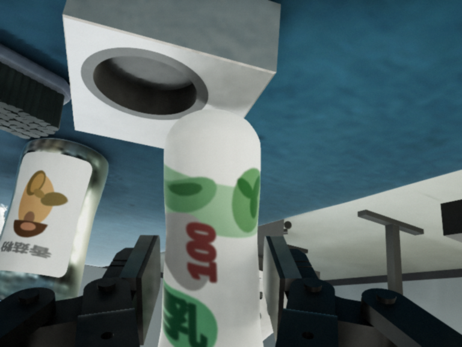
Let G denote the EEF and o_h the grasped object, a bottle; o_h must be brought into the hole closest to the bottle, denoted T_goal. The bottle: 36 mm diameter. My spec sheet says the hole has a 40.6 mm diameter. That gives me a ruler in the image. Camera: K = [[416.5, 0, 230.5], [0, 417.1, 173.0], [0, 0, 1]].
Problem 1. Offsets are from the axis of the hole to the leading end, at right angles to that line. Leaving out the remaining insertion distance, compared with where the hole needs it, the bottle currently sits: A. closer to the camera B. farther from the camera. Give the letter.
A

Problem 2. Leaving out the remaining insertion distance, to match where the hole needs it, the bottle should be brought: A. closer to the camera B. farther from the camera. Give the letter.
B

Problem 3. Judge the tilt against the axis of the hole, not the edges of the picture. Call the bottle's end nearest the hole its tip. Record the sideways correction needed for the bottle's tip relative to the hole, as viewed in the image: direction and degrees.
Right, 7°

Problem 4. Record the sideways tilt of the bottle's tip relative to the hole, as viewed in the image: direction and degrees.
Left, 7°

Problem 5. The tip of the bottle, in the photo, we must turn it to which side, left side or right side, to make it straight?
right

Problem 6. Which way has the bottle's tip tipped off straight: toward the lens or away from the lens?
Toward the lens, by 8°.

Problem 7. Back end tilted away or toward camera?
away

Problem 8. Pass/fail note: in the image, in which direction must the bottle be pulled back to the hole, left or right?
Left
